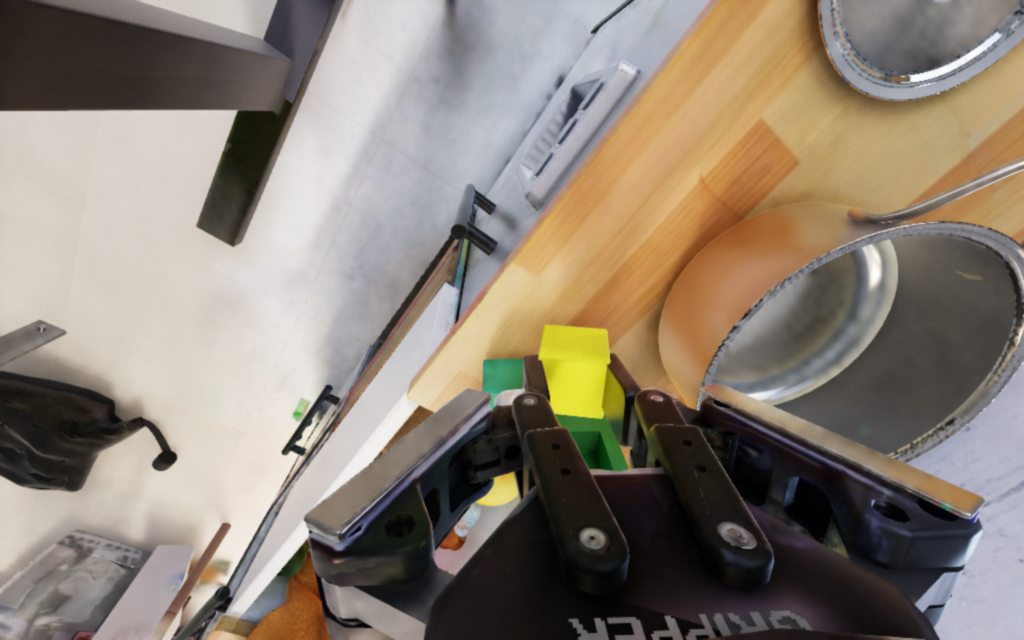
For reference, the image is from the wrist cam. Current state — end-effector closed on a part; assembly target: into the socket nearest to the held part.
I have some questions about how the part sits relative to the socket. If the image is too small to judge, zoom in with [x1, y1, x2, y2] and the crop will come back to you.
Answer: [440, 300, 690, 550]
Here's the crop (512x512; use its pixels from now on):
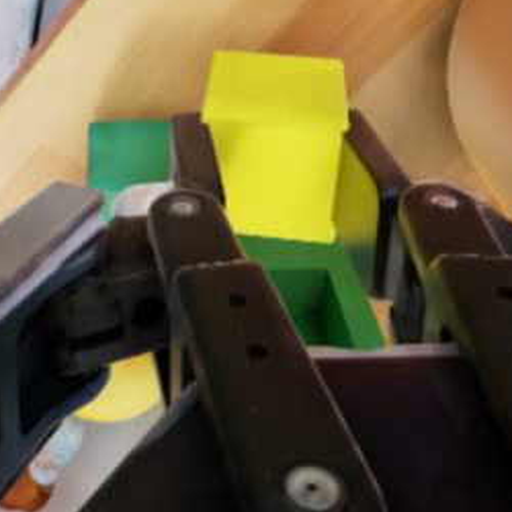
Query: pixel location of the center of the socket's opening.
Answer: [283, 312]
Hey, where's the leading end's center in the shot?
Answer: [266, 195]
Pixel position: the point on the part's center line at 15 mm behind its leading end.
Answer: [271, 141]
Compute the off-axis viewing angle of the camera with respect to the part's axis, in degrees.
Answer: 51
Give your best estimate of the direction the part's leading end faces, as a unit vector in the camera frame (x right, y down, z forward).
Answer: [0.00, 0.88, 0.47]
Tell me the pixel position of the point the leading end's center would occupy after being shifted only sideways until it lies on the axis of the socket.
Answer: [301, 182]
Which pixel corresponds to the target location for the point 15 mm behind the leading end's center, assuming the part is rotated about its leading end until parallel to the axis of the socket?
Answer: [272, 141]
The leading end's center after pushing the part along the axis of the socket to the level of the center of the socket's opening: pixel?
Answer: [252, 326]
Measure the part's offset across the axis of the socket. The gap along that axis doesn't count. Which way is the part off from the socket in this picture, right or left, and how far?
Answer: Left, 7.5 mm
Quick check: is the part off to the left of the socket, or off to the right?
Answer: It's off to the left.
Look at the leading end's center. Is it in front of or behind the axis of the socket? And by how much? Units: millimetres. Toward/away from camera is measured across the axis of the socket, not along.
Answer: 6.6 mm in front
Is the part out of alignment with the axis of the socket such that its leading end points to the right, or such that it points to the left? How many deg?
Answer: 1° right
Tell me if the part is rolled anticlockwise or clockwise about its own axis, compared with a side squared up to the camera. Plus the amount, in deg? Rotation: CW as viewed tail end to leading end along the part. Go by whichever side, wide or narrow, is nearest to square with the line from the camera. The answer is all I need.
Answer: 1° anticlockwise
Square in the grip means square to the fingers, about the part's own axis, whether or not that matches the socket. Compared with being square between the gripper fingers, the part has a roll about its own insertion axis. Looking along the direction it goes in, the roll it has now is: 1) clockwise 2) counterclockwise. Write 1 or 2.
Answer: 1
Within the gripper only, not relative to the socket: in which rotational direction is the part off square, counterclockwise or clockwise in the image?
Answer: Clockwise
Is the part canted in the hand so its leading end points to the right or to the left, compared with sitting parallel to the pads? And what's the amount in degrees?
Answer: 0°
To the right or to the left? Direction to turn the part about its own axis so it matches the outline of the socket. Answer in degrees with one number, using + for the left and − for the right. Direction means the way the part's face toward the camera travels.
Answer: -12
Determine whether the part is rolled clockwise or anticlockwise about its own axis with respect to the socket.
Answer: clockwise
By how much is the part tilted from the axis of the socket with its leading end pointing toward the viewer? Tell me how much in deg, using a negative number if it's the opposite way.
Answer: 0
